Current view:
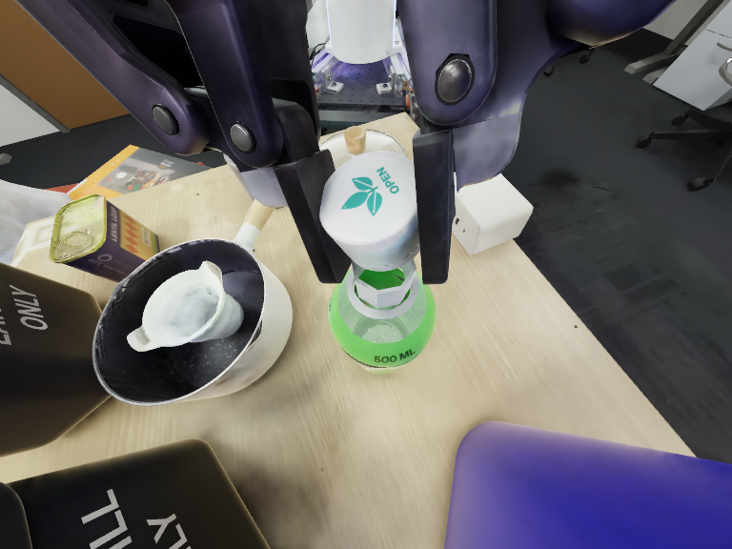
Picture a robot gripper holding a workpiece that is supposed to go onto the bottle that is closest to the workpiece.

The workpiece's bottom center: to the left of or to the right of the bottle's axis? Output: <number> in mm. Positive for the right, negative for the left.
+0.1
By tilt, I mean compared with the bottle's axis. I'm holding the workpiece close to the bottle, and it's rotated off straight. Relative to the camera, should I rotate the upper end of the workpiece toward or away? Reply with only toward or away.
away
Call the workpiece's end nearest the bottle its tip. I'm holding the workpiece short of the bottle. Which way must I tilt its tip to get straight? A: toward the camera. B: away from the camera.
A
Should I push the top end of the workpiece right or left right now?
Right
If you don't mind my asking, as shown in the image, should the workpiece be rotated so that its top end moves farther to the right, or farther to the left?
Its top end should move 14° farther to the right.
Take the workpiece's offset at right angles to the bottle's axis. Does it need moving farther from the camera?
No.
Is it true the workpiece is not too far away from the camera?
No
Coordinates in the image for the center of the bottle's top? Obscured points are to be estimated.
(383, 263)
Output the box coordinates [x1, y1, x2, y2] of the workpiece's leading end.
[345, 195, 427, 271]
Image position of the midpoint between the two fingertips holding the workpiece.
(384, 267)
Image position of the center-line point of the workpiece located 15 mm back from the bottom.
(372, 206)
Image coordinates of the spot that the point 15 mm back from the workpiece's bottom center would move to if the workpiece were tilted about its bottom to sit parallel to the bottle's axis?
(385, 200)
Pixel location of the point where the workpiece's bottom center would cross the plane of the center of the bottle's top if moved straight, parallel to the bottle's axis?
(383, 244)
